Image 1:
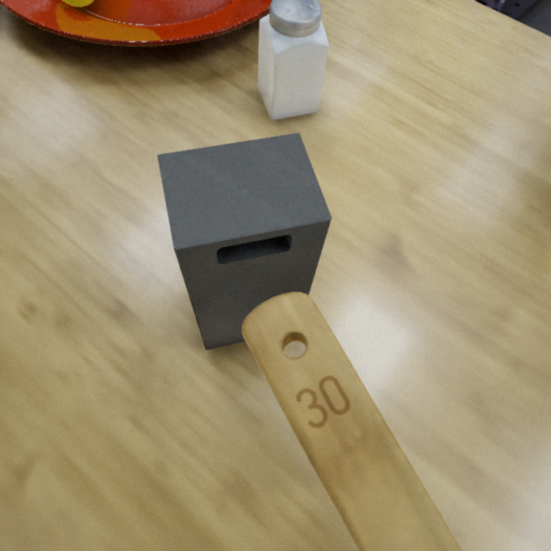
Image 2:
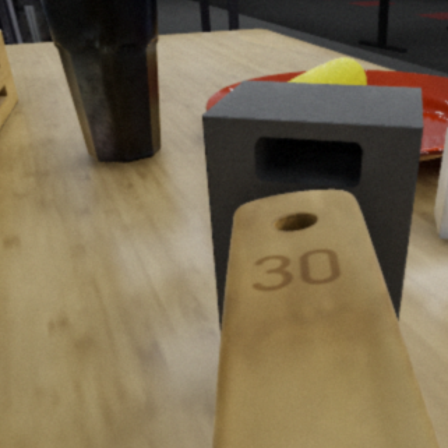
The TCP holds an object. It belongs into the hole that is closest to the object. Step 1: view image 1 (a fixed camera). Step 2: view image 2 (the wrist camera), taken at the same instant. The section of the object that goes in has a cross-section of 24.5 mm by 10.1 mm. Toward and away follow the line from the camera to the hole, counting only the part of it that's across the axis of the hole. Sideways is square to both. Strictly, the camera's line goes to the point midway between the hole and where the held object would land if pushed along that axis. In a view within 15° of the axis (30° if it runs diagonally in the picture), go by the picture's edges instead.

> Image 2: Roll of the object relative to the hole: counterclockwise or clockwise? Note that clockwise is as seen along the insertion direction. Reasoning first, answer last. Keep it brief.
Across its leading end, its midline runs from (258, 215) to (332, 204)
Matched to the hole, that would run from (257, 210) to (332, 209)
So it's rolled about 8° counterclockwise
Final answer: Counterclockwise

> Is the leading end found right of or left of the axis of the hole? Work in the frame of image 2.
Right

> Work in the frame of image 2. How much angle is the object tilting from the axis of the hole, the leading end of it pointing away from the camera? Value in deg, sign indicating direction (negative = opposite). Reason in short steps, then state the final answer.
Leading end at (295, 209)
50 mm back along its center line: (311, 360)
If it were straight, that would be at (228, 363)
The difference has a component of 30.7 px towards the camera
At about 5.68 px/mm, that's 30.7 / 5.68 = 5.4 mm
Its tail end leans asin(5.4 / 50) = 6° that way, so its leading end points away from the camera
Final answer: 6

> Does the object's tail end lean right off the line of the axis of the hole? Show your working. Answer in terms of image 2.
Leading end at (295, 209)
50 mm back along its center line: (311, 360)
If it were straight, that would be at (228, 363)
The difference has a component of 73.7 px right
At about 7.52 px/mm, that's 73.7 / 7.52 = 9.8 mm
Its tail end leans asin(9.8 / 50) = 11° that way, so its leading end points left
Final answer: Yes

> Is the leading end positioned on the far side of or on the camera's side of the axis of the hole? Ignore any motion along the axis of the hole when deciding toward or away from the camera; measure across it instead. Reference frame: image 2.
Far side

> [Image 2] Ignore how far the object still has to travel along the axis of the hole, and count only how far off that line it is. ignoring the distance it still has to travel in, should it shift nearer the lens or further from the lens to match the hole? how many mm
nearer the lens, 3.5 mm

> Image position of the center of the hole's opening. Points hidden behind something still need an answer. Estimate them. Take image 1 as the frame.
(254, 249)

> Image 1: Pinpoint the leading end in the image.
(269, 303)

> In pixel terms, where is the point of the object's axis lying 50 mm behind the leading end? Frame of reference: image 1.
(352, 451)

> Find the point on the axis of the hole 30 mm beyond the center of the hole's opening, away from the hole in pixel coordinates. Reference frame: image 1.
(277, 333)

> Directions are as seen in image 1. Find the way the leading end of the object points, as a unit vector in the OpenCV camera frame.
[-0.46, -0.79, 0.40]

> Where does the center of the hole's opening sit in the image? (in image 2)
(307, 162)

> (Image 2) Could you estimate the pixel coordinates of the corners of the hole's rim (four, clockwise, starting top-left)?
(254, 136), (363, 142), (359, 187), (255, 180)

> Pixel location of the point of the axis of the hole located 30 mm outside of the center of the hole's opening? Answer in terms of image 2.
(281, 216)

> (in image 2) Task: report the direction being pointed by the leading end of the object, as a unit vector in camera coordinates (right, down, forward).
[-0.03, -0.50, 0.86]

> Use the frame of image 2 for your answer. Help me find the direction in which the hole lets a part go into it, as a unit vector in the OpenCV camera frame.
[0.19, -0.52, 0.84]

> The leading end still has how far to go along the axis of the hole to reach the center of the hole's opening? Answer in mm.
18.0 mm

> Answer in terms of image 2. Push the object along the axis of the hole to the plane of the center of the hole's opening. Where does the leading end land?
(308, 178)

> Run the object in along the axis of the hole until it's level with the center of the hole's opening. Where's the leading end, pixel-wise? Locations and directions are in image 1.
(256, 255)
